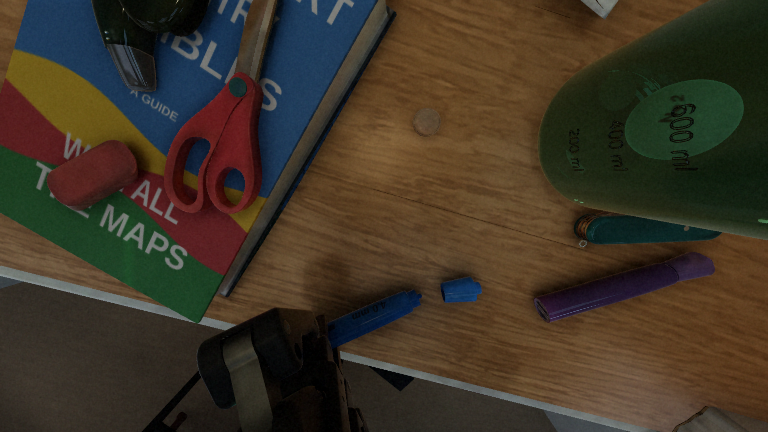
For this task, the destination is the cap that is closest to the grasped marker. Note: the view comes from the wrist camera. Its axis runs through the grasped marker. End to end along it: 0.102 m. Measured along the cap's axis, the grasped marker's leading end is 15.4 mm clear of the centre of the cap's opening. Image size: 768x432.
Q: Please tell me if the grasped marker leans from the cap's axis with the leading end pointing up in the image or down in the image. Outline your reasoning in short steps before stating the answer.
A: Leading end at [421, 294]
50 mm back along its center line: [360, 322]
If it were straight, that would be at [356, 304]
The difference has a component of 18.6 px down in the image
At about 1.43 px/mm, that's 18.6 / 1.43 = 13.0 mm
Its tail end leans asin(13.0 / 50) = 15° that way, so its leading end points up in the image
Answer: Up
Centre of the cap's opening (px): [442, 292]
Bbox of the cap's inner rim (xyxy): [440, 283, 445, 301]
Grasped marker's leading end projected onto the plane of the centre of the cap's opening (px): [442, 292]
